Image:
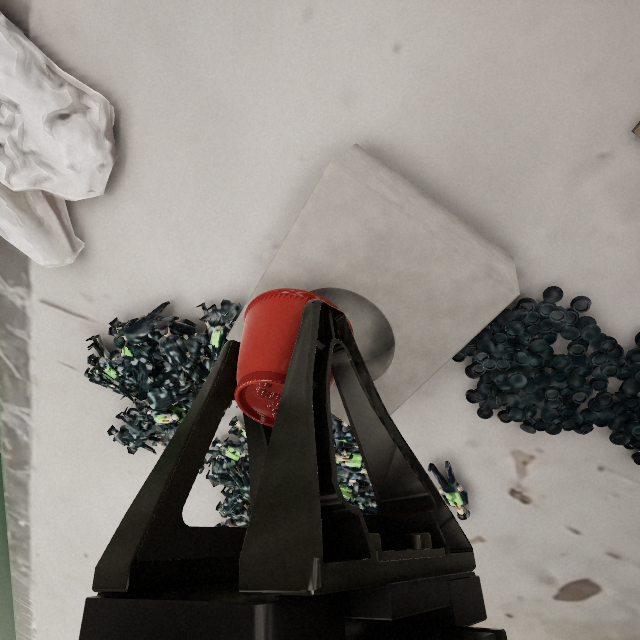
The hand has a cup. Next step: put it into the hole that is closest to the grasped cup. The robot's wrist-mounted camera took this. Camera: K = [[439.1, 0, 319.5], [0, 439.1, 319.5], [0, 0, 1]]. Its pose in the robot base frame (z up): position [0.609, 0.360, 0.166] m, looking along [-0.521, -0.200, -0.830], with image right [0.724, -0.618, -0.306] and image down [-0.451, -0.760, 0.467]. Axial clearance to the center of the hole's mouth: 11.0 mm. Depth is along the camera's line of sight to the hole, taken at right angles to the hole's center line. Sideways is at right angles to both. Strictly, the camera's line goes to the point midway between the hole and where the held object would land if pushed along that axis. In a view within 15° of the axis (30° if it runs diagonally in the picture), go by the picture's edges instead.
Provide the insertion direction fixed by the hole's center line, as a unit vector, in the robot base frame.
[0.00, 0.00, -1.00]
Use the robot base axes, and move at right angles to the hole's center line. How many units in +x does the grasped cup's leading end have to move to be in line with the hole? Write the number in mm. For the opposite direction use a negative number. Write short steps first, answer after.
Move right ≈ 13.6 mm, along [0.39, -0.92, 0.00]
Move away from the camera ≈ 2.8 mm, along [-0.92, -0.39, 0.00]
x: 13.6 × 0.39 + 2.8 × -0.92 = 2.7 mm
Final answer: 2.7
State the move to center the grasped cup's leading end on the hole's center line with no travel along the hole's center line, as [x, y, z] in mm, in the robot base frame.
[2.7, -13.6, 0.0]
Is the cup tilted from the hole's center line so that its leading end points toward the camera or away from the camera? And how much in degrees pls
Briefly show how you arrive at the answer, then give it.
Leading end at [298, 330]
30 mm back along its center line: [275, 401]
If it were straight, that would be at [262, 380]
The difference has a component of 14.1 px away from the camera
At about 2.44 px/mm, that's 14.1 / 2.44 = 5.8 mm
Its tail end leans asin(5.8 / 30) = 11° that way, so its leading end points toward the camera
Final answer: toward, 11 degrees
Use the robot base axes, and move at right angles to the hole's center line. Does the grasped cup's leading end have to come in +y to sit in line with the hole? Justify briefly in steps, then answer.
Move right ≈ 13.6 mm, along [0.39, -0.92, 0.00]
Move away from the camera ≈ 2.8 mm, along [-0.92, -0.39, 0.00]
y: 13.6 × -0.92 + 2.8 × -0.39 = -13.6 mm
Final answer: no
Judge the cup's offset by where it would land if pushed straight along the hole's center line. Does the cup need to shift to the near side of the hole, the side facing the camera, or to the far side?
far
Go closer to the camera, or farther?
Farther.
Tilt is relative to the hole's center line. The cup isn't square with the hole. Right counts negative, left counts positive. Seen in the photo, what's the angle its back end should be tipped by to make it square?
12°
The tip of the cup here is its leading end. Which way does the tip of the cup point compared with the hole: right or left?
Left
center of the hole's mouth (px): [337, 340]
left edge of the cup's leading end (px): [246, 308]
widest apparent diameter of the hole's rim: 116 px
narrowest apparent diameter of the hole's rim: 94 px
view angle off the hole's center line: 35 degrees
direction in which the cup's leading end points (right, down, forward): [0.20, -0.69, 0.69]
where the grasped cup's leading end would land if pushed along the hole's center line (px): [309, 315]
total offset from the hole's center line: 13.8 mm
